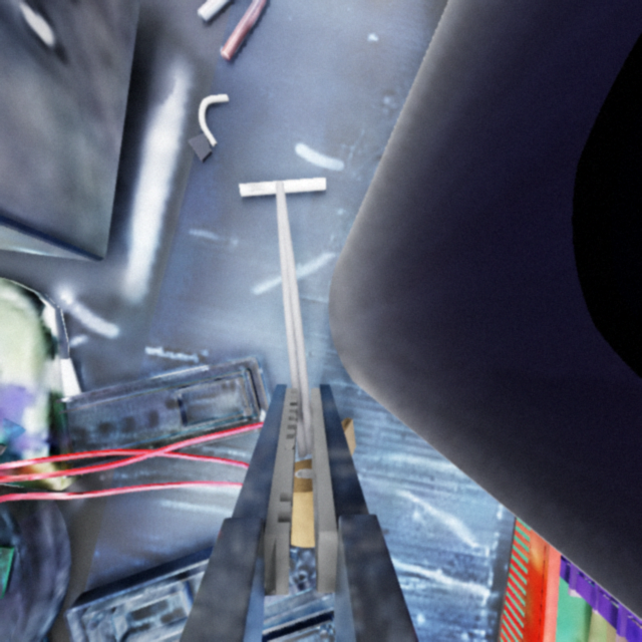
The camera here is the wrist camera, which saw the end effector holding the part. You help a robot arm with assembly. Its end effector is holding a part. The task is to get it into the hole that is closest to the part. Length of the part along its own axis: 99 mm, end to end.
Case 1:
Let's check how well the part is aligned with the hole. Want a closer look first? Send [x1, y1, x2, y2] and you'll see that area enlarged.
[250, 360, 380, 490]
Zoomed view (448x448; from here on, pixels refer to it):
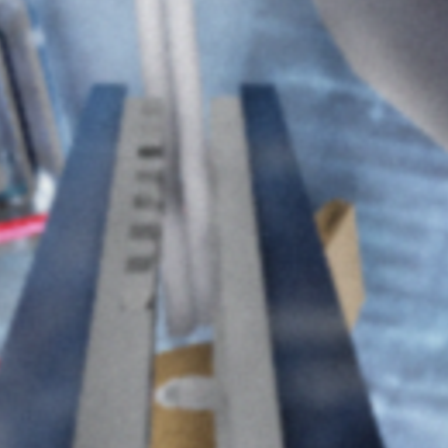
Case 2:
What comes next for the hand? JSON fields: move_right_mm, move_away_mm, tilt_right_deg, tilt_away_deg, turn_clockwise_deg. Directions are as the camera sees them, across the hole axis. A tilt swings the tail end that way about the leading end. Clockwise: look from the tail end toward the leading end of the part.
{"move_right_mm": 0.1, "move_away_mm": -7.7, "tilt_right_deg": -1, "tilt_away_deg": -1, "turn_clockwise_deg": 0}
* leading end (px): [196, 331]
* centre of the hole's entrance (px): [203, 392]
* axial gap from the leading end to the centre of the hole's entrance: 0.002 m
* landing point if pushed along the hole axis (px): [198, 355]
